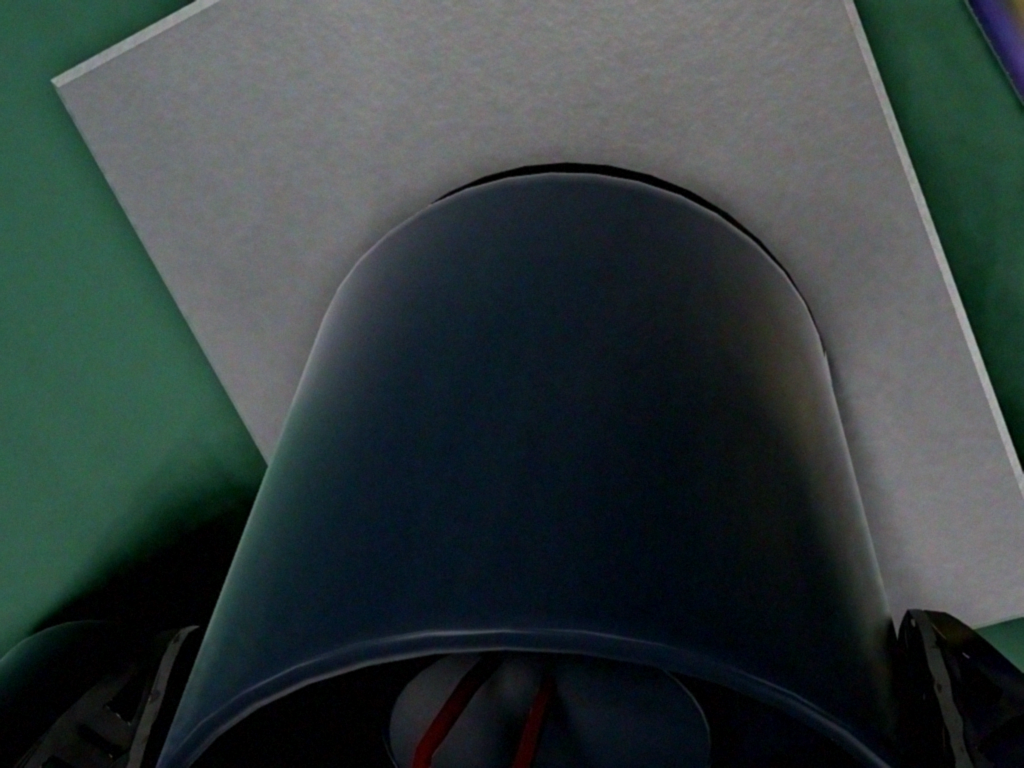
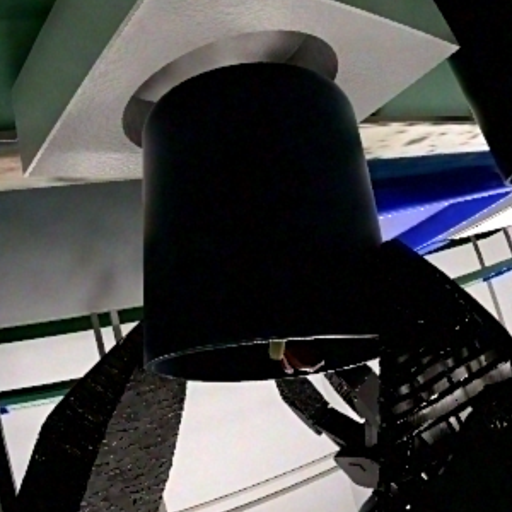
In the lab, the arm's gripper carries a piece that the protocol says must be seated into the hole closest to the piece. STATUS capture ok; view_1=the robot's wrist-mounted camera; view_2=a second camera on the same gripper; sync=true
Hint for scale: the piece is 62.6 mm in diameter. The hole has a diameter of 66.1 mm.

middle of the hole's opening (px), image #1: (574, 411)
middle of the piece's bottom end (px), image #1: (566, 395)
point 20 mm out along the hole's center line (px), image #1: (549, 479)
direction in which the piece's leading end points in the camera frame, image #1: [0.07, -0.58, 0.81]
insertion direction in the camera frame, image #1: [0.19, -0.38, 0.90]
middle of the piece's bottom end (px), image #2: (248, 127)
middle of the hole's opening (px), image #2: (233, 101)
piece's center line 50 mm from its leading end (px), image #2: (266, 292)
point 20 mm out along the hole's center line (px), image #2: (254, 162)
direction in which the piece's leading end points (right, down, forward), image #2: [-0.02, -0.88, 0.47]
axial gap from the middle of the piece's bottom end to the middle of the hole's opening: 7.3 mm
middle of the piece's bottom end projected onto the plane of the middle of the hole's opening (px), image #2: (241, 106)
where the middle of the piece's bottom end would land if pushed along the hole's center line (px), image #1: (574, 373)
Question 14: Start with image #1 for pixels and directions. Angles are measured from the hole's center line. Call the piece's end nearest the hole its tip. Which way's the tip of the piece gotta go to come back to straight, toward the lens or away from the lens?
Away
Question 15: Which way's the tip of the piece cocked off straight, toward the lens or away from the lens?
Toward
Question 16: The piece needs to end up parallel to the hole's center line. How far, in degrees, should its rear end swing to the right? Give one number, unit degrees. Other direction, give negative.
-10
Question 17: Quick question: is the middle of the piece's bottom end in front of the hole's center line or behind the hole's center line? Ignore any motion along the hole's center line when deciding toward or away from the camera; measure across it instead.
in front
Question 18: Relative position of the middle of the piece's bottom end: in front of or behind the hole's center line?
in front
